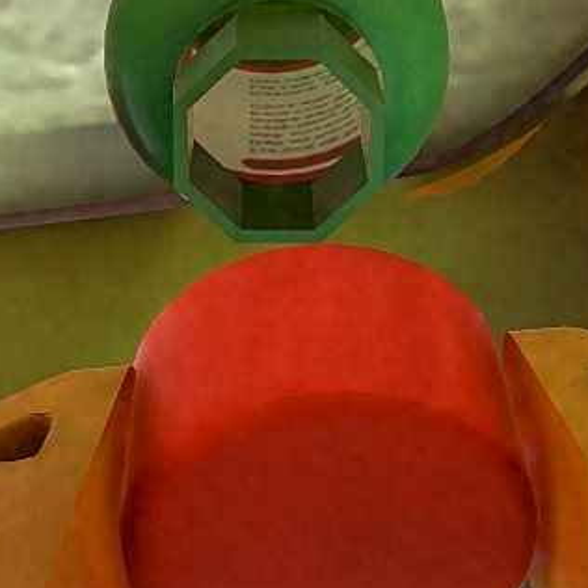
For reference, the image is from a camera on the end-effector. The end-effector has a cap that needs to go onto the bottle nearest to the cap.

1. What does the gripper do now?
Swing the cap's tail end 12 degrees nearer to the camera, pivoting on its leading end. Move the cap 2.0 mm to the left and 5.1 mm nearer to the camera. Then push it straight on.
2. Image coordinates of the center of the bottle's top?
[277, 147]
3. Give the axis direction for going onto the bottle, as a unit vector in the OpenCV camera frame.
[-0.02, -0.25, 0.97]
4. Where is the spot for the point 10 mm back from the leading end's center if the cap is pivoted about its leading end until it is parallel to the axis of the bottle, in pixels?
[322, 473]
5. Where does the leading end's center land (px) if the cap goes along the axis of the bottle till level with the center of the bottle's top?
[301, 193]
